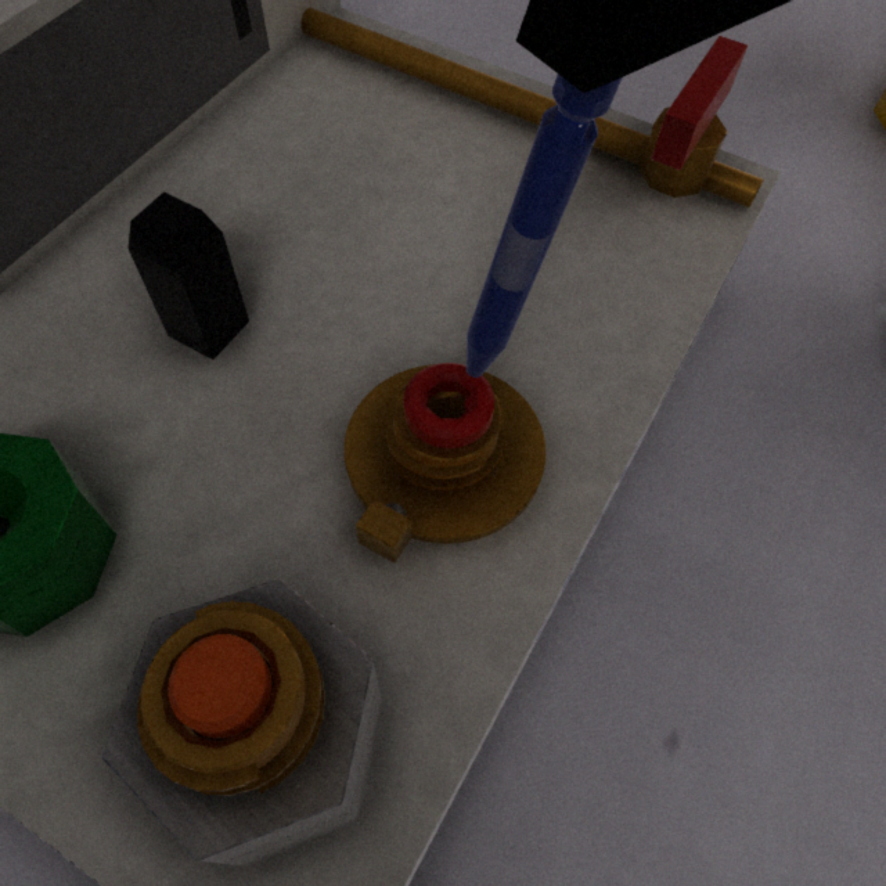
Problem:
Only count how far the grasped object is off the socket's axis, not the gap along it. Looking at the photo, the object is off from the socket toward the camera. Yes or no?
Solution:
No
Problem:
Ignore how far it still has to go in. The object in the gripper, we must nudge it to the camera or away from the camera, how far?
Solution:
To the camera, 5.6 mm.
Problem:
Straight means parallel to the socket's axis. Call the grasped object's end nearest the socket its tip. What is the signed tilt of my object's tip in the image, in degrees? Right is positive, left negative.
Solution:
-9°
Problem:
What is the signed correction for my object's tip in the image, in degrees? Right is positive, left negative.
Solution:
9°
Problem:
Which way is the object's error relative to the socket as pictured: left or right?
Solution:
Right
